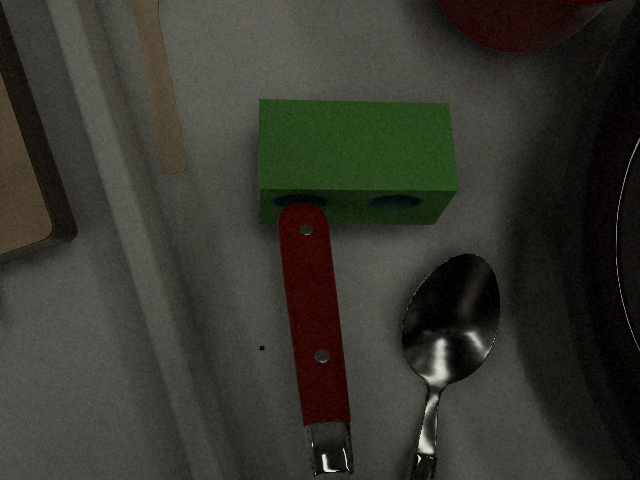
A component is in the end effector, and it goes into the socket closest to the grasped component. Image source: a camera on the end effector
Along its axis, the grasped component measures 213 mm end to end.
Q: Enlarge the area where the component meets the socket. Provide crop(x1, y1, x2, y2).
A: crop(210, 100, 490, 380)
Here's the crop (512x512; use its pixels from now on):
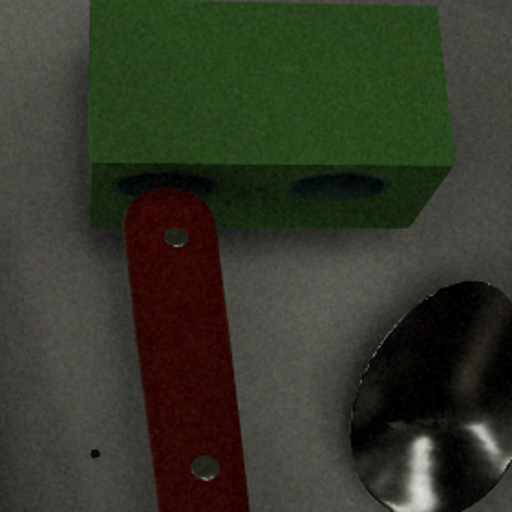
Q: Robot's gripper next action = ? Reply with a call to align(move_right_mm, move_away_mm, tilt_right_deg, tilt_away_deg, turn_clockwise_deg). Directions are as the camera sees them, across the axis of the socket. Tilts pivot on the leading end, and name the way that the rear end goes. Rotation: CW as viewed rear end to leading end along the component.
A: align(0.0, 3.9, -4, 19, 0)
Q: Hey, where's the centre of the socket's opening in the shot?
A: [165, 185]
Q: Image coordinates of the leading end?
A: [165, 193]
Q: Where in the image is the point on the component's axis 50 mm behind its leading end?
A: [189, 398]
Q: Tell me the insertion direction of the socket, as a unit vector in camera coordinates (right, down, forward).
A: [-0.04, -0.94, 0.34]
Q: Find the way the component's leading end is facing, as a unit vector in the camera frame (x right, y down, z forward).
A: [-0.11, -0.77, 0.63]
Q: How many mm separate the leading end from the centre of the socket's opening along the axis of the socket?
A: 3 mm
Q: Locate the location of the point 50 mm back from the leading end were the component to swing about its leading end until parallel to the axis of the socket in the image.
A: [172, 432]
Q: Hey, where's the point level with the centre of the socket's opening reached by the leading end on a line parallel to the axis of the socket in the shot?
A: [164, 178]
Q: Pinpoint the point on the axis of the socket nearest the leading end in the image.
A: [165, 200]
